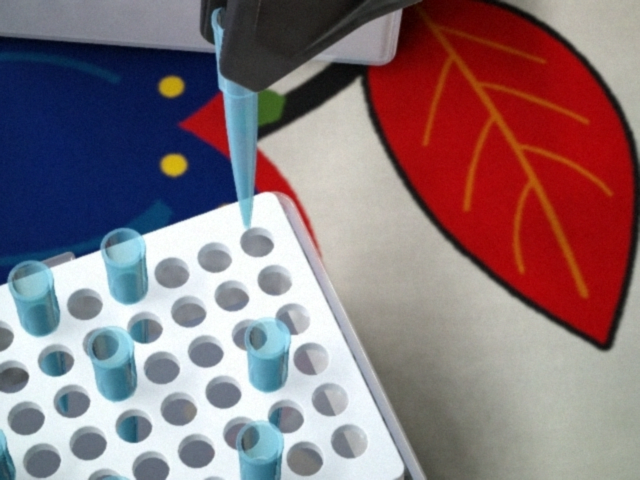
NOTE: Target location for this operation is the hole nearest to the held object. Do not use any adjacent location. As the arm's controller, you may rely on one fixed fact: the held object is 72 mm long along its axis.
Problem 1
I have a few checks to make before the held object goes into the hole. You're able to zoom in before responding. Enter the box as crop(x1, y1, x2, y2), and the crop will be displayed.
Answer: crop(180, 110, 340, 270)
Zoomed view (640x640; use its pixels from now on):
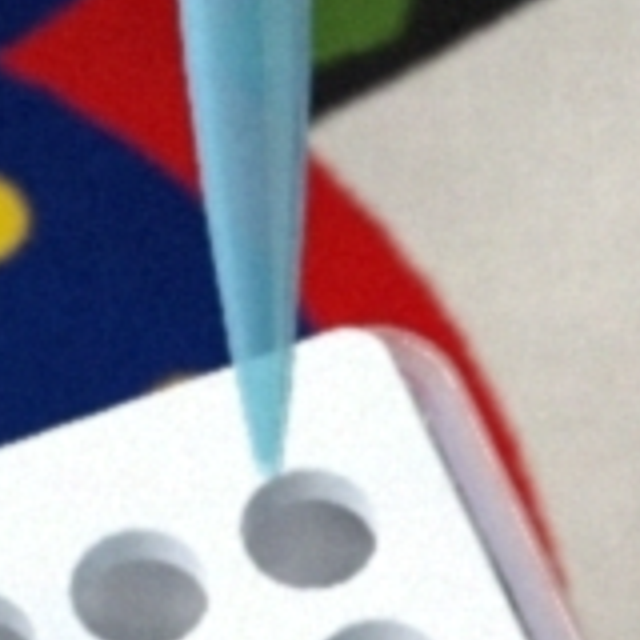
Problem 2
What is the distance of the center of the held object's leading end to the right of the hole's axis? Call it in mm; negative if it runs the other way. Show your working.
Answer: Leading end at (268,468), hole at (311,527)
Gap along the axis ≈ 4.9 mm
Pushed straight in, it lands at (269,509)
Its miss has a component of 41.3 px to the left
Scale that way ≈ 17.41 px/mm
Offset = 41.3 / 17.41 = 2.4 mm
Final answer: -2.4
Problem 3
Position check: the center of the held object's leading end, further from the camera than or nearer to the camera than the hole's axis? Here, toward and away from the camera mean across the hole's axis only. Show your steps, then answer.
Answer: Leading end at (268,468), hole at (311,527)
Gap along the axis ≈ 4.9 mm
Pushed straight in, it lands at (269,509)
Its miss has a component of 19.3 px further from the camera
Scale that way ≈ 15.31 px/mm
Offset = 19.3 / 15.31 = 1.3 mm
Final answer: further
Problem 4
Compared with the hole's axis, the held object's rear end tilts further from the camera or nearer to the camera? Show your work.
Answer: If it were straight, the held object would be seen about 29° from end-on
It's seen about 34° from end-on
Its rear end leans 34 - 29 = 5° further from the camera, so its leading end points nearer to the camera
Final answer: further
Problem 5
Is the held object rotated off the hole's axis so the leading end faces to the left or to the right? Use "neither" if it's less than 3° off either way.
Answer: neither
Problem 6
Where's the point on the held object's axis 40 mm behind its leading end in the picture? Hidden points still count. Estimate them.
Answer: (247,34)
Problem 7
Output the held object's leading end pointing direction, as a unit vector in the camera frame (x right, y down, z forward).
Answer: [-0.01, 0.56, 0.83]
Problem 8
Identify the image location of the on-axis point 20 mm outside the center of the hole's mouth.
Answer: (309,355)
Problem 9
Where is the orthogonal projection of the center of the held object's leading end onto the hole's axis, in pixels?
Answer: (310,487)
